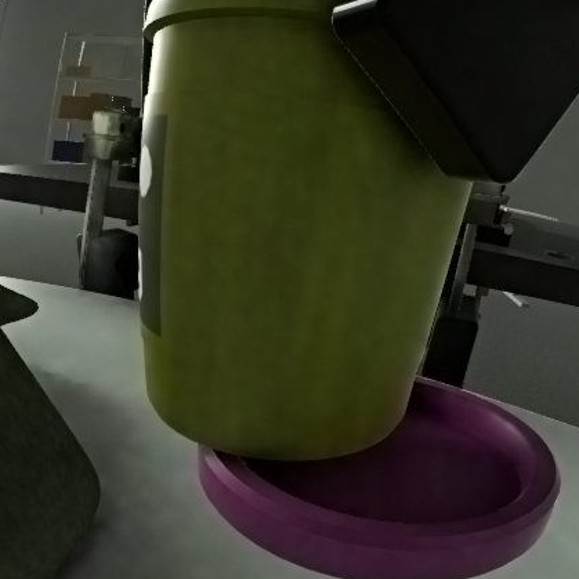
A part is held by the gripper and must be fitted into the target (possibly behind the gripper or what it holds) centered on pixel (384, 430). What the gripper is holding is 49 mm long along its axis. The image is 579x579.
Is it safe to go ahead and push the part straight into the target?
Not yet. Move the part 15.7 mm right and 4.5 mm closer to the camera. Then push it straight in.
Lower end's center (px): [276, 397]
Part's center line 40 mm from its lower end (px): [310, 109]
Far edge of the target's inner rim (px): [379, 375]
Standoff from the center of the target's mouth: 0.6 mm
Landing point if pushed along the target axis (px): [275, 401]
